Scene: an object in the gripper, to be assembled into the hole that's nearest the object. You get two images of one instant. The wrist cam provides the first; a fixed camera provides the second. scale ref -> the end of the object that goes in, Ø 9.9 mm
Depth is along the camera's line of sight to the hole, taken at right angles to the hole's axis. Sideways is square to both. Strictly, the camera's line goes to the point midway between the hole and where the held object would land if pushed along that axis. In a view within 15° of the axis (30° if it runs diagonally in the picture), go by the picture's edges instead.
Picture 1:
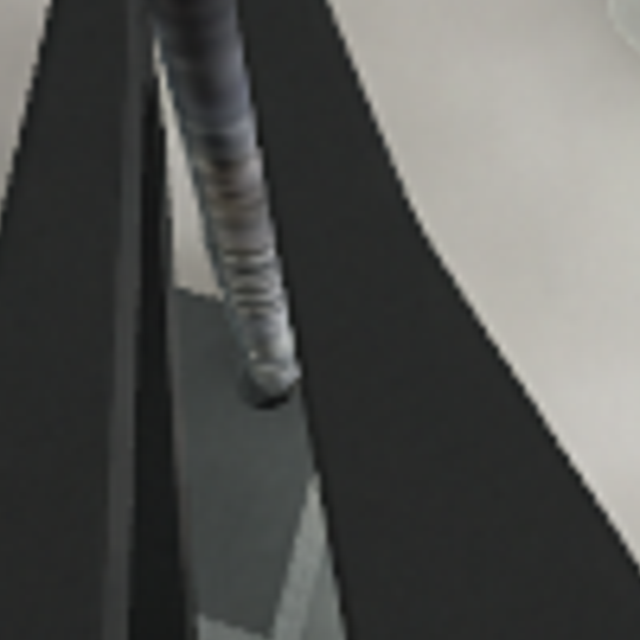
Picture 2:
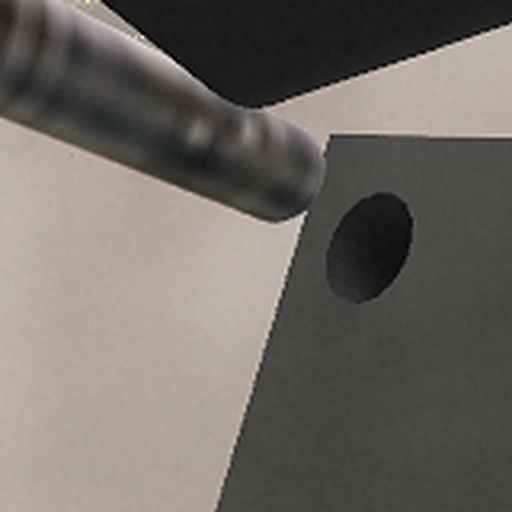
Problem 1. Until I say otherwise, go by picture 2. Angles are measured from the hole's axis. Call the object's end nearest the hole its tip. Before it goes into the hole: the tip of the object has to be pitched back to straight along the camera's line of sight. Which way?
Away from the lens
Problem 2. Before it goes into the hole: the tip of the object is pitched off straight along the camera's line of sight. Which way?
Toward the lens
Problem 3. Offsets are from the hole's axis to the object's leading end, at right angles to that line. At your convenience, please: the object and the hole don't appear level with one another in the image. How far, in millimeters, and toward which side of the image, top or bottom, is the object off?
Toward the top, 2.7 mm
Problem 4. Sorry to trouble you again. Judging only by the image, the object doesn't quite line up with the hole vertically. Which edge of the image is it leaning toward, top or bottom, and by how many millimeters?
Top, 2.7 mm
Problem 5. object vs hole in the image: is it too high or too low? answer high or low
high
